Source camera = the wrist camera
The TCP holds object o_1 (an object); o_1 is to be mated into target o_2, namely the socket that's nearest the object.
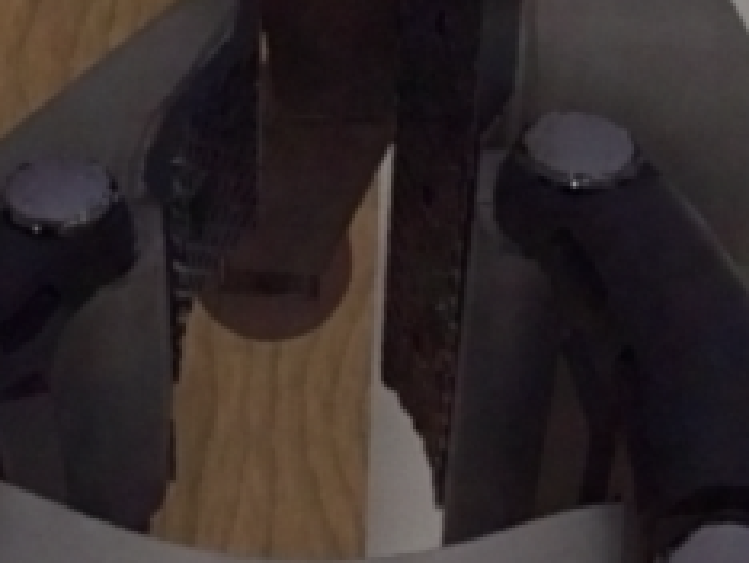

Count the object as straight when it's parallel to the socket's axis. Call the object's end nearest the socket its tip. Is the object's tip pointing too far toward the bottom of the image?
Yes
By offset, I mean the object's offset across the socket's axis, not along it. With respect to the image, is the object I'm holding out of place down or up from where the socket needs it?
down
